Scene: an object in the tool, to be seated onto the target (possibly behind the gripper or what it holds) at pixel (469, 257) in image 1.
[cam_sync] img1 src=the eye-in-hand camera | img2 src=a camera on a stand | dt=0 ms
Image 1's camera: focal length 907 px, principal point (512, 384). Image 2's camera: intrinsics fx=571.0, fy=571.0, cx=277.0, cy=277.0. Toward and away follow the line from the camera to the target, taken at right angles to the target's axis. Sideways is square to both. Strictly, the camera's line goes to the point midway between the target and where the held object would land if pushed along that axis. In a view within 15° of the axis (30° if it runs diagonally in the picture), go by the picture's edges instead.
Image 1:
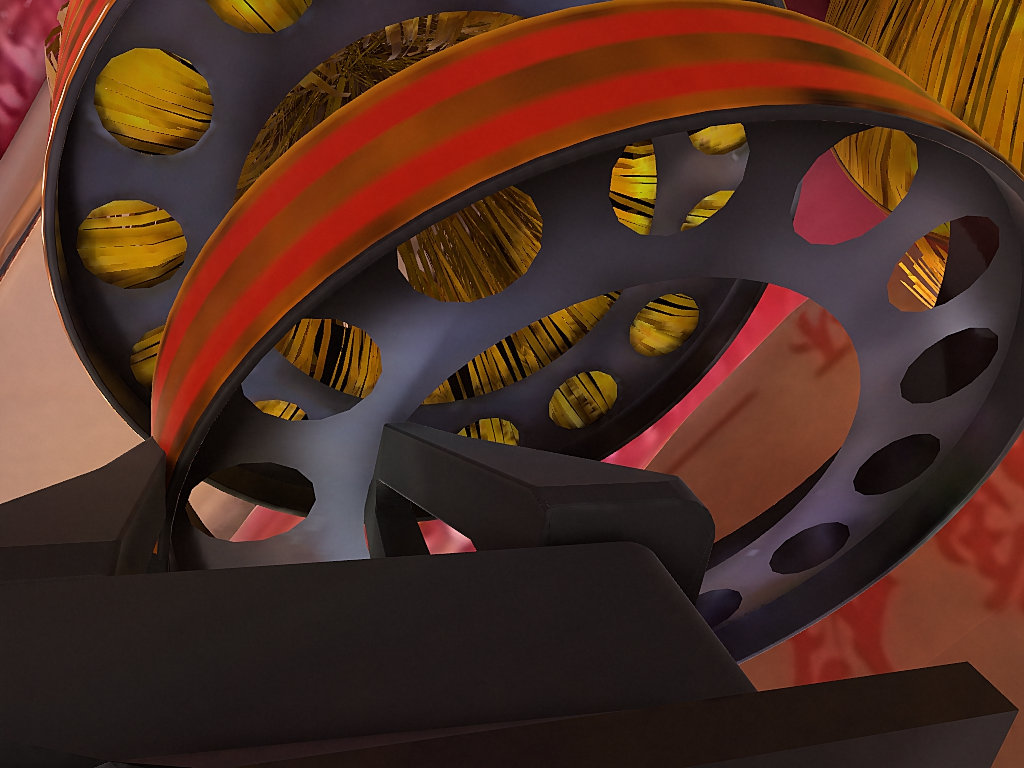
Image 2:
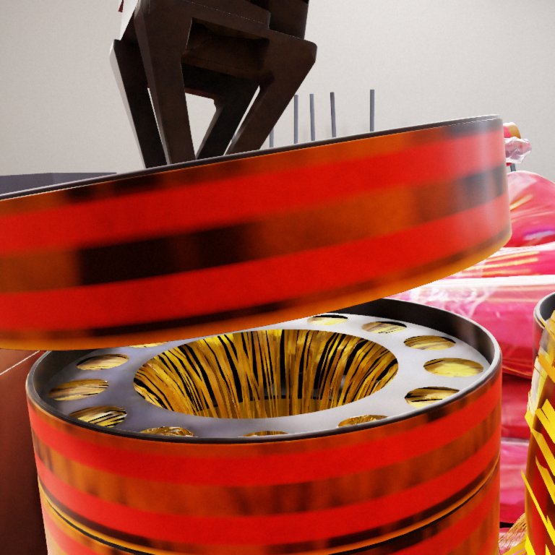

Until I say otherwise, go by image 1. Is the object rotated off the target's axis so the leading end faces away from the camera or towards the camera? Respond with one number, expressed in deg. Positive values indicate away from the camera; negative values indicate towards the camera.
-4
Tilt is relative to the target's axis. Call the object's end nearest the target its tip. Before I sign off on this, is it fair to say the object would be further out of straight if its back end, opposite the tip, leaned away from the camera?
Yes
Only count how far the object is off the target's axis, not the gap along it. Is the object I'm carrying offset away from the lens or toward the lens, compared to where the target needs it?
It's offset away from the lens.
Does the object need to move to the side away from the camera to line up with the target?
No
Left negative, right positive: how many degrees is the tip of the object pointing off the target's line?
5°
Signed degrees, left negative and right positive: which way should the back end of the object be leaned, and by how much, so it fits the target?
+5°
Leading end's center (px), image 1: (582, 399)
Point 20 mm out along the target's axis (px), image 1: (497, 308)
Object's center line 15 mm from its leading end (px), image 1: (607, 453)
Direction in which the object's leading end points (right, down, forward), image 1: [-0.27, -0.70, 0.67]
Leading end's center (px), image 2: (239, 260)
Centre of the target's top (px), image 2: (264, 339)
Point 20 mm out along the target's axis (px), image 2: (261, 286)
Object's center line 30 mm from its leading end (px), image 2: (223, 169)
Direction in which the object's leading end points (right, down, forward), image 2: [0.16, 0.97, 0.20]
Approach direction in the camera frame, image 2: [0.06, 0.98, 0.18]
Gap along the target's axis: 33.3 mm
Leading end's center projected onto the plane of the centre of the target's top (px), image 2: (246, 357)
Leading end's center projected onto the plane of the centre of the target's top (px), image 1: (529, 309)
